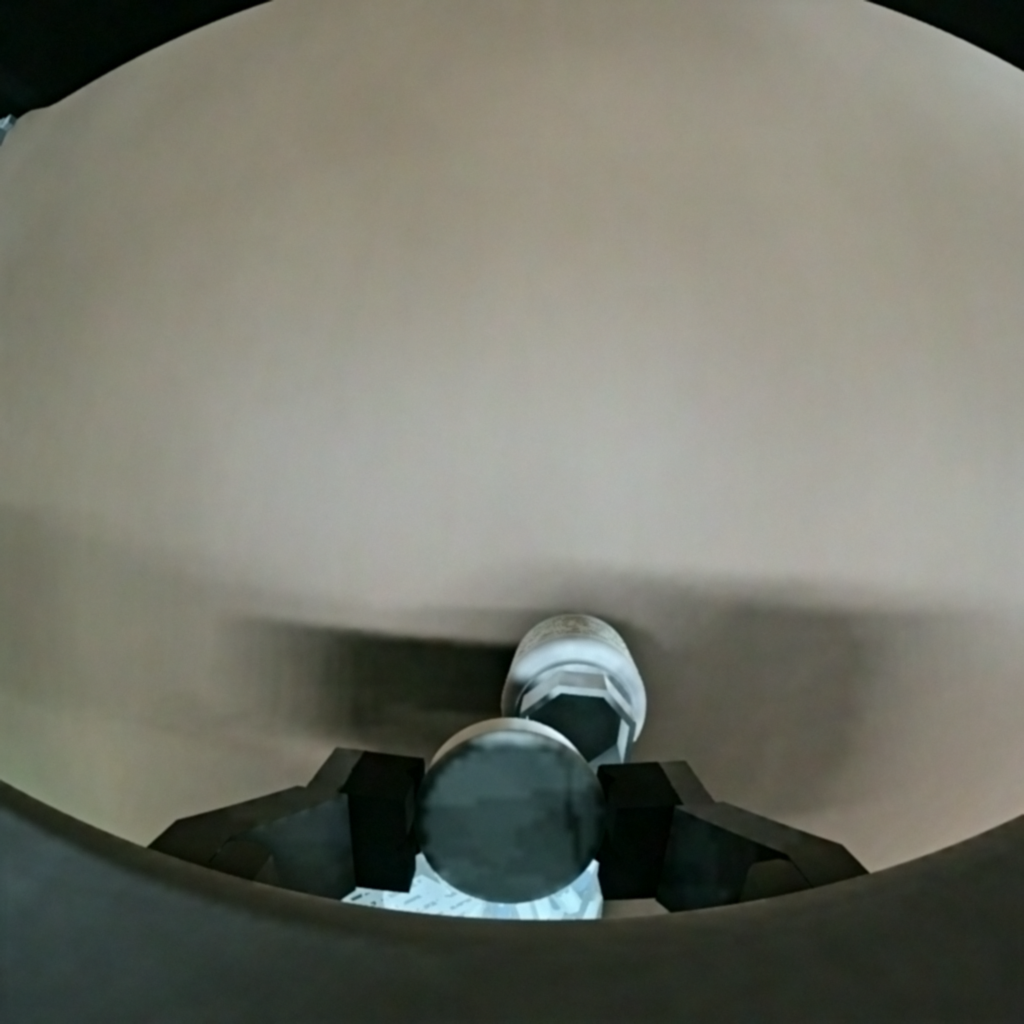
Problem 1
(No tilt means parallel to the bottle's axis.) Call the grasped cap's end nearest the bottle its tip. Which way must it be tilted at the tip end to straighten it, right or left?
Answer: right
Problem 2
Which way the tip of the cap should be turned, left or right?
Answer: It should be turned to the right.
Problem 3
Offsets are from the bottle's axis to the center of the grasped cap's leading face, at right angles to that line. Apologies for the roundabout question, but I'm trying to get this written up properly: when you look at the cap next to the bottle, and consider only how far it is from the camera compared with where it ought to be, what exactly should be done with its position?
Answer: Move it closer to the camera
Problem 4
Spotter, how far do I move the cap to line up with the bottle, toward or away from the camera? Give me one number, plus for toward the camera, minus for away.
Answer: +6 mm
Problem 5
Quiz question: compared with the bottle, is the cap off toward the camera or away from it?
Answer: Away from it
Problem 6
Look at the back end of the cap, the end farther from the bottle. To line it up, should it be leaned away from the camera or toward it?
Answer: Away
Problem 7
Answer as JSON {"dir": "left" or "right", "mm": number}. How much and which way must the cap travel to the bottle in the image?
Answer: {"dir": "right", "mm": 11}
